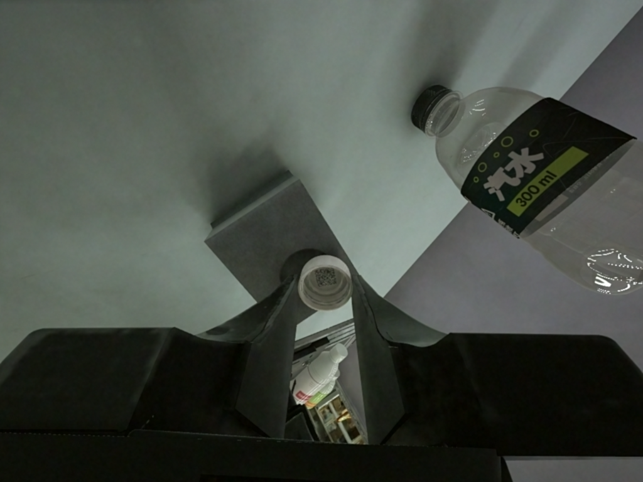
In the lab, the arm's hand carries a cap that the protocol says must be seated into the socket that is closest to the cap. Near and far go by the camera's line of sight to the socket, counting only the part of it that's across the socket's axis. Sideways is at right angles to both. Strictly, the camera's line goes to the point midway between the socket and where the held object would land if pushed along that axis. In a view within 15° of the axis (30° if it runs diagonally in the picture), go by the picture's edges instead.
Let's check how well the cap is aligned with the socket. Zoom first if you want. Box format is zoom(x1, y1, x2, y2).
zoom(240, 160, 410, 330)
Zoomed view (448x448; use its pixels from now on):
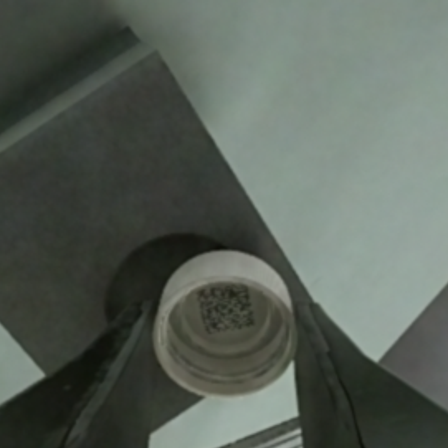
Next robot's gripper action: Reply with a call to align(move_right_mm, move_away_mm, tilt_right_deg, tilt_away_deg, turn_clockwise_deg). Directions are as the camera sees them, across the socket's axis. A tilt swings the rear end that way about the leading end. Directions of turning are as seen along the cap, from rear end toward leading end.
align(-9.4, -4.2, 15, 2, 0)
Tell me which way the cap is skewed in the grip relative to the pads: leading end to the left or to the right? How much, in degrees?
0°
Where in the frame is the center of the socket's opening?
x=178, y=302
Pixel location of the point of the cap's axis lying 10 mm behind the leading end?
x=225, y=329
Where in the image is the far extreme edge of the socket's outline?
x=206, y=358
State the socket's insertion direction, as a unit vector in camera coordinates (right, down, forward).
[-0.22, -0.30, 0.93]
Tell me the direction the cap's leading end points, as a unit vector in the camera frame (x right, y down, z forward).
[0.03, -0.38, 0.93]
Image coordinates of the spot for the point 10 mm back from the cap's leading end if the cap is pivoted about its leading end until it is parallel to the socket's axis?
x=237, y=326
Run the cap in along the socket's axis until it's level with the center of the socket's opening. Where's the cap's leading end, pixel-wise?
x=221, y=298
